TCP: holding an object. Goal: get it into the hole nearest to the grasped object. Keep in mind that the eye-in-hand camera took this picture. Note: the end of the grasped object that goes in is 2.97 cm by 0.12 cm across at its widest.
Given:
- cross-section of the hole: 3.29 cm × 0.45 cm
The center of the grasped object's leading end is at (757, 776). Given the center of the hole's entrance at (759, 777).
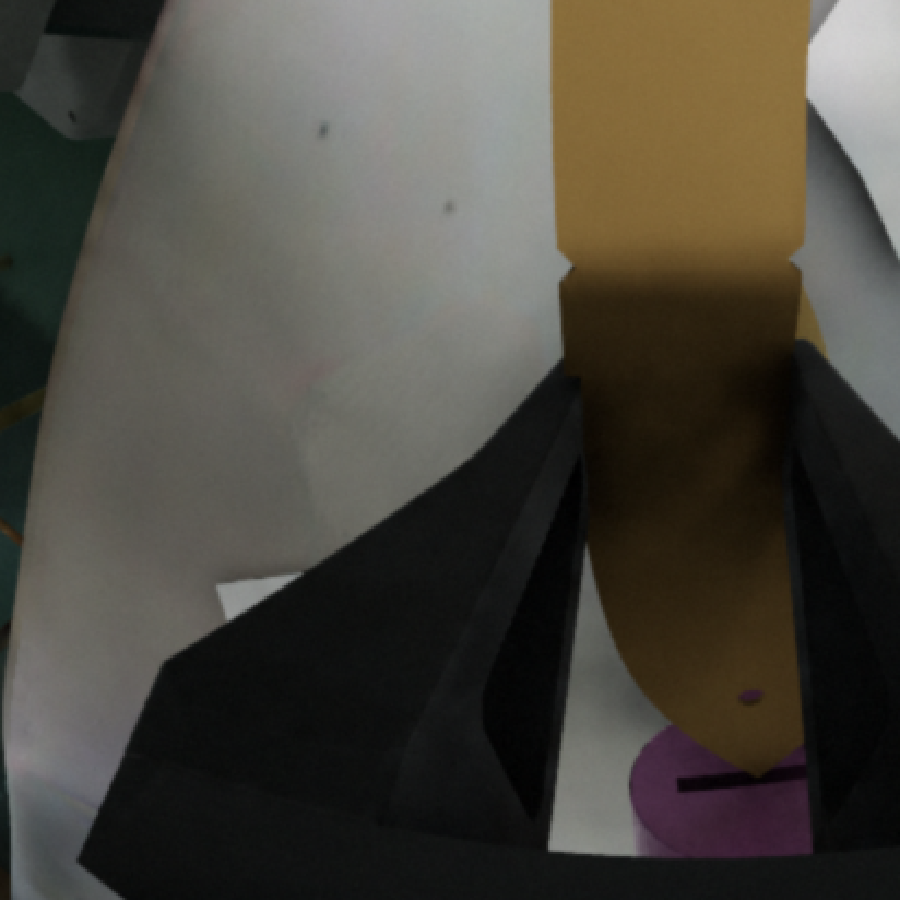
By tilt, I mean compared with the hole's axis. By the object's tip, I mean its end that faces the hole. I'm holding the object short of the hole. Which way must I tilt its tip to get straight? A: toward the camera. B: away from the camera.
A

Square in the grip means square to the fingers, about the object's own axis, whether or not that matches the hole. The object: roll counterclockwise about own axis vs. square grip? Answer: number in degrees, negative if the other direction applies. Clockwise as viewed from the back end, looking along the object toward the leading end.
7

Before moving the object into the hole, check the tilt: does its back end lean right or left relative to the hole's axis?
right

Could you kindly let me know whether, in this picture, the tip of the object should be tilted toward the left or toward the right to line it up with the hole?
The tip should be tilted toward the right.

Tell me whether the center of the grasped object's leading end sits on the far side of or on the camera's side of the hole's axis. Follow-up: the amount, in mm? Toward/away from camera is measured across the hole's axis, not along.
camera's side, 2.8 mm

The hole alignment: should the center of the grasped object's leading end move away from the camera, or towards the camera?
away
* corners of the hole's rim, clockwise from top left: (676, 777), (836, 758), (842, 772), (678, 792)
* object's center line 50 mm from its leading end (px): (775, 624)
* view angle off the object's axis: 31 degrees
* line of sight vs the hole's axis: 42 degrees
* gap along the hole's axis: 3.5 mm
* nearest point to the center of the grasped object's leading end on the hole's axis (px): (760, 766)
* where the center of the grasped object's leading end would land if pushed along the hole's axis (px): (756, 786)
